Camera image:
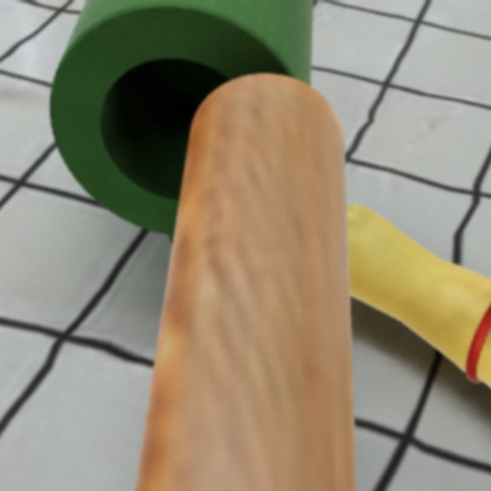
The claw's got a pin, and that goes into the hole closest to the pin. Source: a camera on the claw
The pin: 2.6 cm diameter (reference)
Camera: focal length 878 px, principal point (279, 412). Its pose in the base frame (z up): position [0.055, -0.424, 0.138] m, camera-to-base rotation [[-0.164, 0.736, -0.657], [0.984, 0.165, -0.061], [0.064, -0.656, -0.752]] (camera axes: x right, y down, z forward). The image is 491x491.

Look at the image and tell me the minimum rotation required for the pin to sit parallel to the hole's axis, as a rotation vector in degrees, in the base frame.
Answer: [0, -2, -1]

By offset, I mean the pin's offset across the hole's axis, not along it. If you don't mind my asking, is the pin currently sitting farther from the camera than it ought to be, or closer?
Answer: closer

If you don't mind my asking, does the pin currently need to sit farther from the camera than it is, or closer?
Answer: farther

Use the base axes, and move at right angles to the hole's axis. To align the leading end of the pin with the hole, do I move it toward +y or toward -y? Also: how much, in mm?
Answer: -y, 16.5 mm

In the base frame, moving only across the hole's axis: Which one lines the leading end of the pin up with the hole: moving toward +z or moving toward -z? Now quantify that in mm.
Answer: -z, 8.5 mm

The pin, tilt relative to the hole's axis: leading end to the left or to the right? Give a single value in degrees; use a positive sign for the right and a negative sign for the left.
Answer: -1

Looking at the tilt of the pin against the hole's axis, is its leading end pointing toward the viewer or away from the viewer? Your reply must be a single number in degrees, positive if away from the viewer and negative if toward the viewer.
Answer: -2

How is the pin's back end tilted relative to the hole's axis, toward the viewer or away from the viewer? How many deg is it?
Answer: away, 2°

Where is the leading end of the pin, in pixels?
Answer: (267, 141)

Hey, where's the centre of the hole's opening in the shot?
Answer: (179, 134)

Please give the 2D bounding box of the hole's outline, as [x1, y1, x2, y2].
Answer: [100, 58, 258, 200]

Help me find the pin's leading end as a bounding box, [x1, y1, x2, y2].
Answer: [190, 69, 344, 204]

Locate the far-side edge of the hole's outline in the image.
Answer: (172, 199)

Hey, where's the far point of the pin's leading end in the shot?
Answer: (254, 203)

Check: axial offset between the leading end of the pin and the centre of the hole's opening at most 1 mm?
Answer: no

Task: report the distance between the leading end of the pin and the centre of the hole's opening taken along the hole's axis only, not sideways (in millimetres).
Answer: 14.0 mm

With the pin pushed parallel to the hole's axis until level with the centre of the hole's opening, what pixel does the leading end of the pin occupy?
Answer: (271, 99)

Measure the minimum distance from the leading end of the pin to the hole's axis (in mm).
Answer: 18.7 mm
